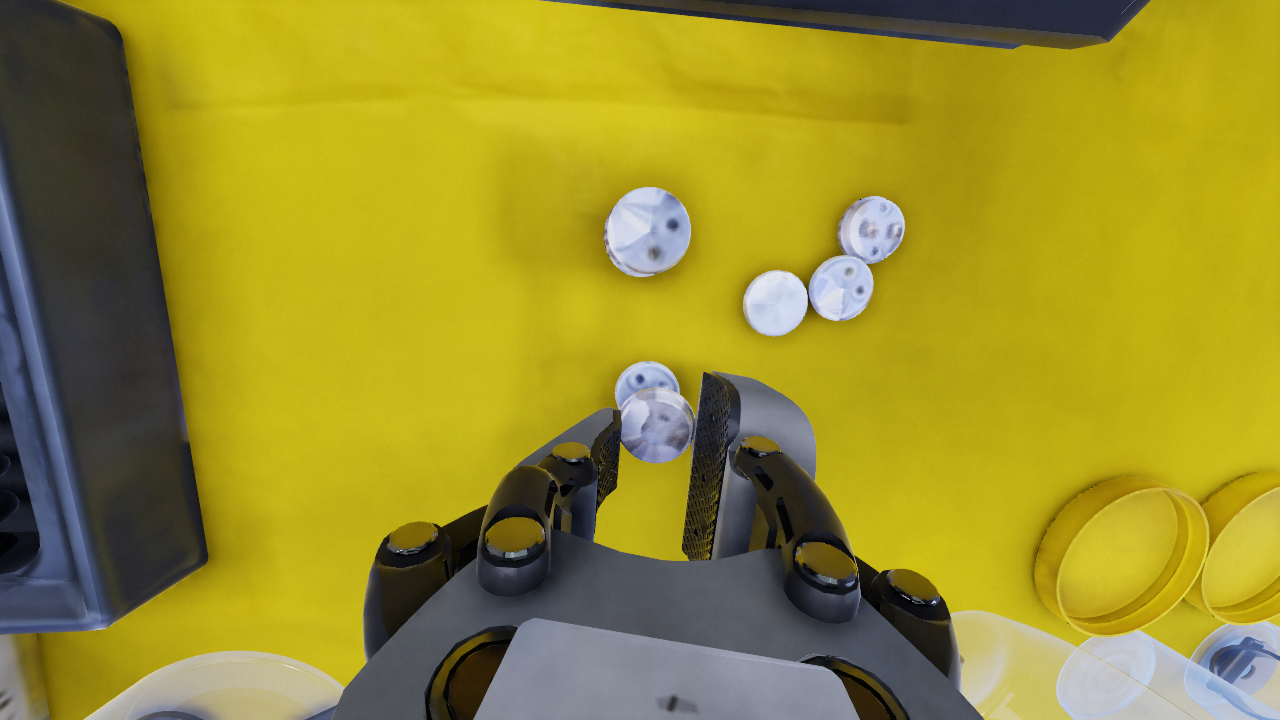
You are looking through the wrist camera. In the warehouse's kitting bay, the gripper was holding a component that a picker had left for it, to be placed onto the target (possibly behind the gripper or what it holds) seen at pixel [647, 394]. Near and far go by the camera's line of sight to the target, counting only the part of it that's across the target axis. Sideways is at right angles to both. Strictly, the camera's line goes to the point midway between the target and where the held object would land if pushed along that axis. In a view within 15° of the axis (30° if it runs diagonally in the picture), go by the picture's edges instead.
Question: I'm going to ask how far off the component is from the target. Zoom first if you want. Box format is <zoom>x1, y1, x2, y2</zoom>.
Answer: <zoom>580, 310, 740, 470</zoom>
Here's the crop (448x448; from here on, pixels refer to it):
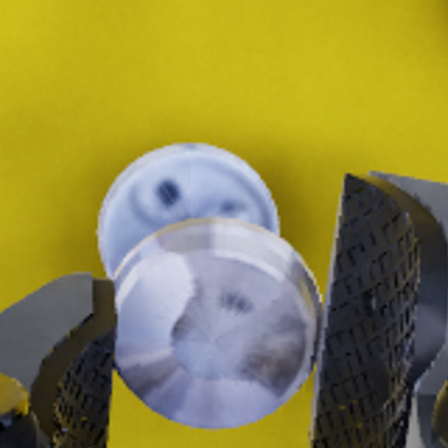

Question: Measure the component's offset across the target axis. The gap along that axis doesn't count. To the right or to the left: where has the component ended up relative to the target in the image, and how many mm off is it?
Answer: To the left, 1.5 mm

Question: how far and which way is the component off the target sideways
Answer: 1.5 mm left

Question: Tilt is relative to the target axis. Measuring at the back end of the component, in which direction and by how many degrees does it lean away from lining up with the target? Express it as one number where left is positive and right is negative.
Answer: +10°

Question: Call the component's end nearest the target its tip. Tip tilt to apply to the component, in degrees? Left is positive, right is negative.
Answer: +10°

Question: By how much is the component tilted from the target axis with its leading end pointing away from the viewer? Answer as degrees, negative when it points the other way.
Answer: -2

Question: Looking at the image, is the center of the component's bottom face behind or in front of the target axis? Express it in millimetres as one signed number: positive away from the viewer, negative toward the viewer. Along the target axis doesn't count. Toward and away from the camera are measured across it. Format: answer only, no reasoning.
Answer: 0.3

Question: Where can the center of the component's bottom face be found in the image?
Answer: (213, 315)

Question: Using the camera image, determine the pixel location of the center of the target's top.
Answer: (190, 236)

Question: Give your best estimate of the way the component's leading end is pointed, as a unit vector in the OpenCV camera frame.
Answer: [0.03, -0.31, 0.95]

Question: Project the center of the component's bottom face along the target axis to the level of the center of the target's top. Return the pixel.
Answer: (181, 243)

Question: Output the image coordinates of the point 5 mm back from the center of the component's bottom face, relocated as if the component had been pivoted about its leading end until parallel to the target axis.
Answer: (220, 331)
